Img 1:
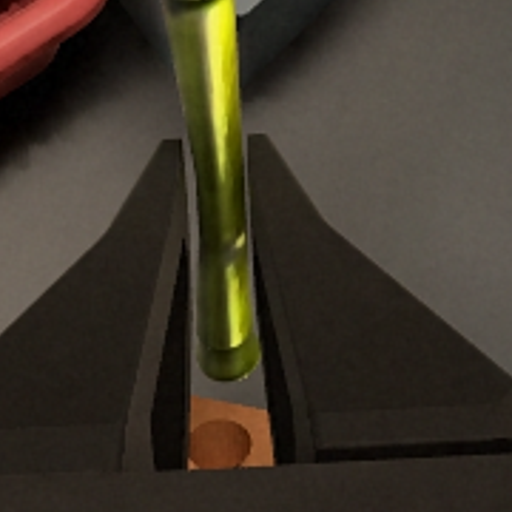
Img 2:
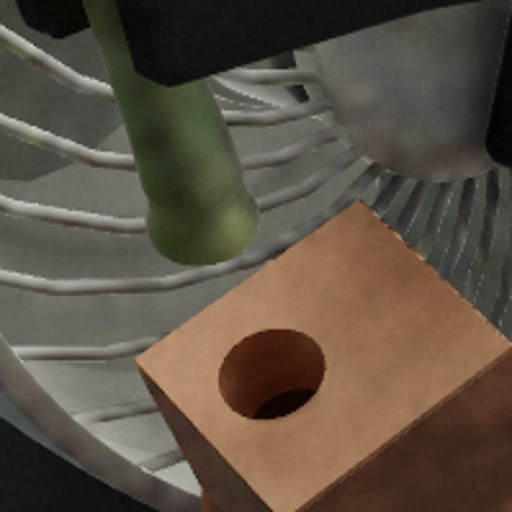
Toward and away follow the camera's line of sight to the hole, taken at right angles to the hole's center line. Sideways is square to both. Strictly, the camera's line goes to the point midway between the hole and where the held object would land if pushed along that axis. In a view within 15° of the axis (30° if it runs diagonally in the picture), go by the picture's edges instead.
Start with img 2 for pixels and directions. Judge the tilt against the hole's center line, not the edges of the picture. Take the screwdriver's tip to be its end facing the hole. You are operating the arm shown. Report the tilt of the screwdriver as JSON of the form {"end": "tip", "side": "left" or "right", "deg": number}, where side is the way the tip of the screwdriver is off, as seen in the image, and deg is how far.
{"end": "tip", "side": "left", "deg": 5}
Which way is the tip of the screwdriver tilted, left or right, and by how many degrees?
Left, 5 degrees
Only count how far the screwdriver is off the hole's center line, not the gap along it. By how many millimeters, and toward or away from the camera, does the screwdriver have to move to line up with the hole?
3.2 mm toward the camera.
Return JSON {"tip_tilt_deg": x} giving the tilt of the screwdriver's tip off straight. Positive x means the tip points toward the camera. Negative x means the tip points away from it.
{"tip_tilt_deg": 3}
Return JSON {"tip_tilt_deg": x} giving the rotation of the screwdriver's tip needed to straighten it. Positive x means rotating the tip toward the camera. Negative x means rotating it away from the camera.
{"tip_tilt_deg": -3}
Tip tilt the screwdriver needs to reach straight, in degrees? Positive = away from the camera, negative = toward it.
+3°
